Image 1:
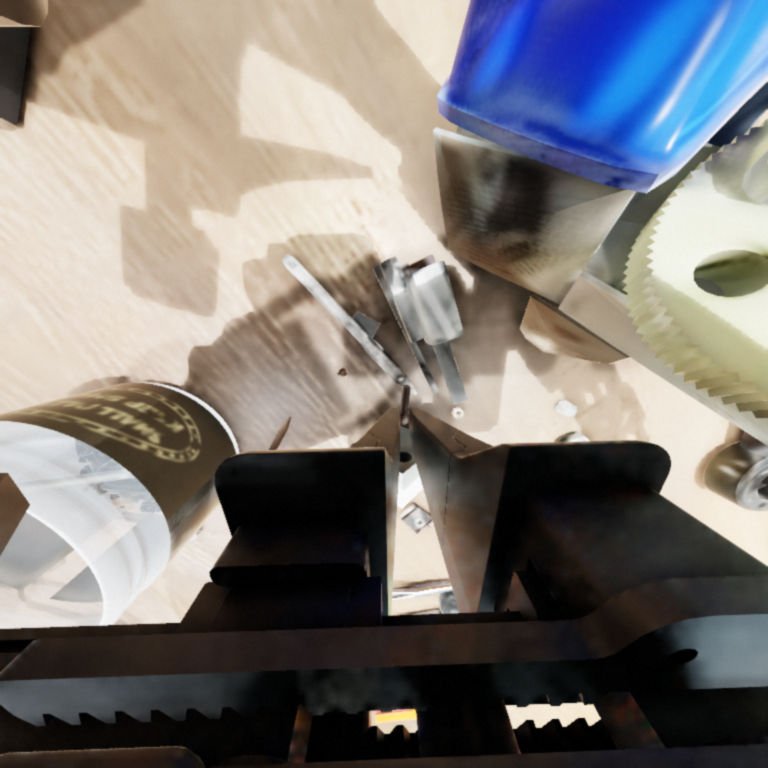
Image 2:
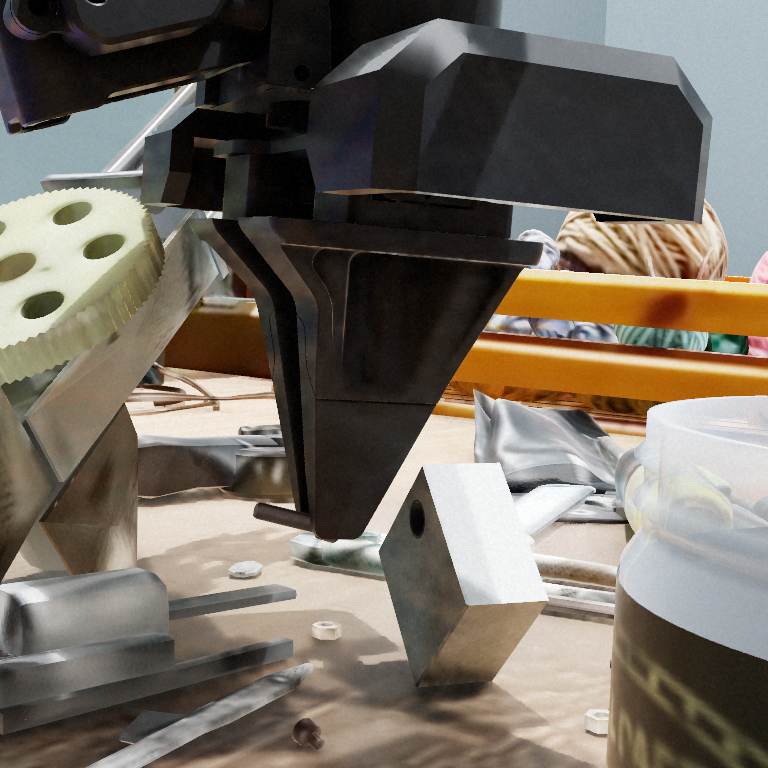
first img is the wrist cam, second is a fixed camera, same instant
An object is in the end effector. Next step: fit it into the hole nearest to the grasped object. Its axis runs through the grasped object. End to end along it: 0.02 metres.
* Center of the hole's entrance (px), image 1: (403, 456)
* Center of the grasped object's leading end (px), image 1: (402, 420)
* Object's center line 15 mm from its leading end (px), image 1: (405, 395)
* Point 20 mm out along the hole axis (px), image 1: (403, 421)
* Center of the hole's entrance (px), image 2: (417, 519)
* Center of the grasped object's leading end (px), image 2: (338, 529)
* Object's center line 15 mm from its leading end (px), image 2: (277, 515)
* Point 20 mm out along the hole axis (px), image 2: (336, 522)
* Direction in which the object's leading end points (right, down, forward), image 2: [0.91, 0.25, 0.34]
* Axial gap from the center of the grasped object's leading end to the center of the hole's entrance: 19.6 mm
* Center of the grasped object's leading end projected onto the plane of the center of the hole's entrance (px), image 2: (416, 526)
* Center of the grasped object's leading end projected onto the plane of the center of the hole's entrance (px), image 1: (402, 454)
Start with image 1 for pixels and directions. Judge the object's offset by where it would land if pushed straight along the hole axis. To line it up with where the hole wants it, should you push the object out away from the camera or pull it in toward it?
Pull in
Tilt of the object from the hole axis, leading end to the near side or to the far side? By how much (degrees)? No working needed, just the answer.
14° to the far side
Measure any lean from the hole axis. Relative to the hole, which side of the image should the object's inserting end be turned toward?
Right
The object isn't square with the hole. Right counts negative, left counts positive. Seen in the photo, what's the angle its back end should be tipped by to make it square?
4°
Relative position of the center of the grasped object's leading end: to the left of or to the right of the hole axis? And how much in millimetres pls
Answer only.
0.2 mm left
